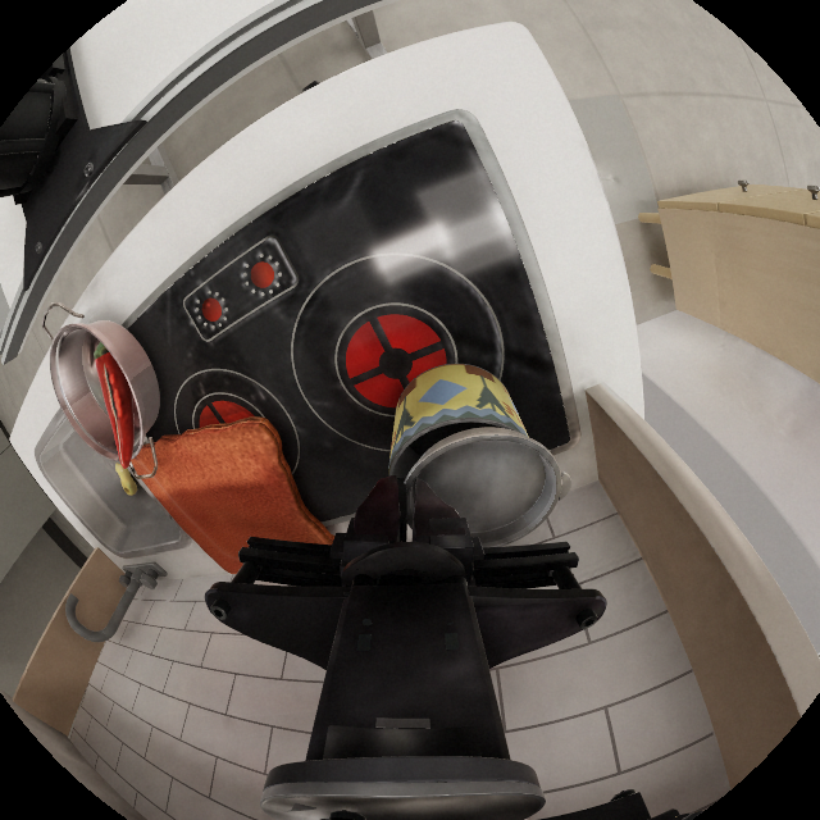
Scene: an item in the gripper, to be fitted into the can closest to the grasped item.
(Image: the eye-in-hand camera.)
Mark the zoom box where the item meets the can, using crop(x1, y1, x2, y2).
crop(330, 290, 670, 630)
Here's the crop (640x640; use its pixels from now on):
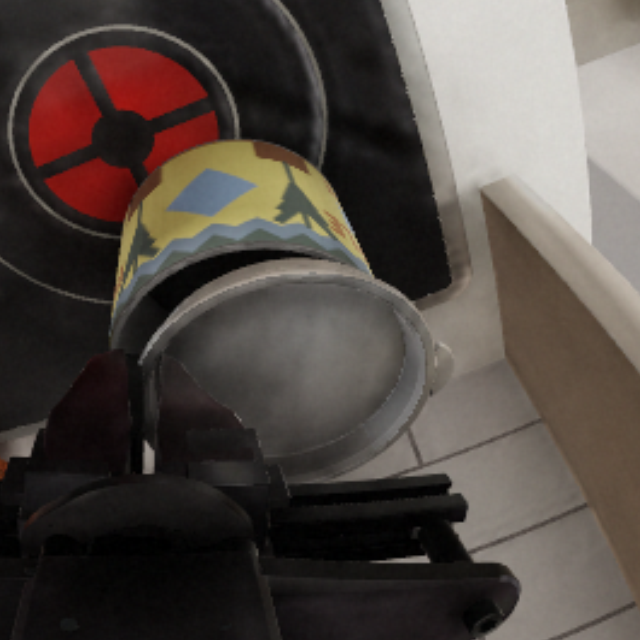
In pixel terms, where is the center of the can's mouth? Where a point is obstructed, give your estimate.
[252, 364]
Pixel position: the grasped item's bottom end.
[281, 368]
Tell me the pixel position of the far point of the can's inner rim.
[267, 449]
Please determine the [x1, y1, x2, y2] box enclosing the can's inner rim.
[116, 250, 383, 451]
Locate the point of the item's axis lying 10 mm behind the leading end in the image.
[288, 400]
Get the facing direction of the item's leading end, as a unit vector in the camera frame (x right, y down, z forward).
[0.01, -0.50, 0.87]
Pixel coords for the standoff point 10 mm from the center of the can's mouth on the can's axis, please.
[256, 396]
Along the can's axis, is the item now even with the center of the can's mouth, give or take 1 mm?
yes
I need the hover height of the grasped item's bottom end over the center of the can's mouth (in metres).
0.0006
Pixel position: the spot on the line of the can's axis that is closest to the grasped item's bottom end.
[252, 366]
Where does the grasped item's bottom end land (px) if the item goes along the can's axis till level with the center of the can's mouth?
[281, 366]
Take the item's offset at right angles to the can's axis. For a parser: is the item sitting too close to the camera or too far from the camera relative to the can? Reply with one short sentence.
It is too far from the camera.
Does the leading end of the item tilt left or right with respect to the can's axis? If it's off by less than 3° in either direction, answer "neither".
neither
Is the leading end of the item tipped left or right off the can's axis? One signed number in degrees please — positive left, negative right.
1
